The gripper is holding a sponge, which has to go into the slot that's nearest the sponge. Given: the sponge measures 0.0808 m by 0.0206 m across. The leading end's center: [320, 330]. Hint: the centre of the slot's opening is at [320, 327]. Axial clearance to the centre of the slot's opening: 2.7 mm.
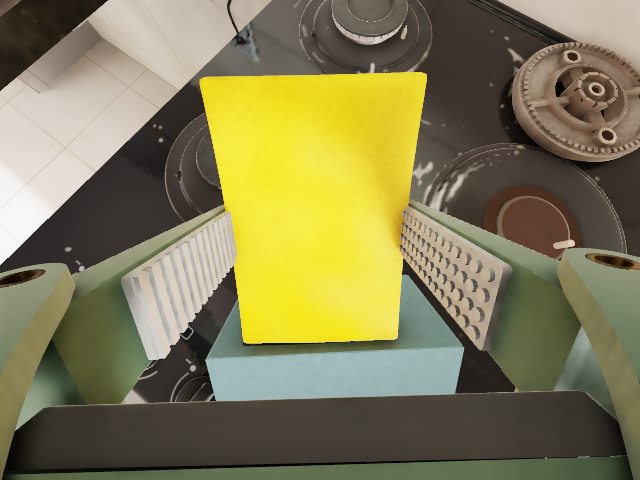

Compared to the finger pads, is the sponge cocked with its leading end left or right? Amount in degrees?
0 deg
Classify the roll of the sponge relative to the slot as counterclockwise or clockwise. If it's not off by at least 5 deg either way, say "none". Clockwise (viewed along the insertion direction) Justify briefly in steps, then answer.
Across its leading end, its midline runs from [247, 332] to [392, 328]
Matched to the slot, that would run from [247, 332] to [392, 327]
So it's rolled about 1° clockwise
Final answer: none
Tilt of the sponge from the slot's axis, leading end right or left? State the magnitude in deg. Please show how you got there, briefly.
Leading end at [320, 330]
50 mm back along its center line: [318, 246]
If it were straight, that would be at [316, 245]
The difference has a component of 1.7 px right
At about 2.08 px/mm, that's 1.7 / 2.08 = 0.8 mm
Its rear end leans asin(0.8 / 50) = 1° that way, so its leading end points left
Final answer: 1 deg left
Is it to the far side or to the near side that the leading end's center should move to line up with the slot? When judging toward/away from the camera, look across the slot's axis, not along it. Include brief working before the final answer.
Leading end at [320, 330], slot at [320, 327]
Gap along the axis ≈ 2.7 mm
Pushed straight in, it lands at [320, 334]
Its miss has a component of 6.6 px to the near side
Scale that way ≈ 1.23 px/mm
Offset = 6.6 / 1.23 = 5.4 mm
Final answer: far side
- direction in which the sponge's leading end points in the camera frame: [0.02, 0.94, 0.34]
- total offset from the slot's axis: 5.4 mm
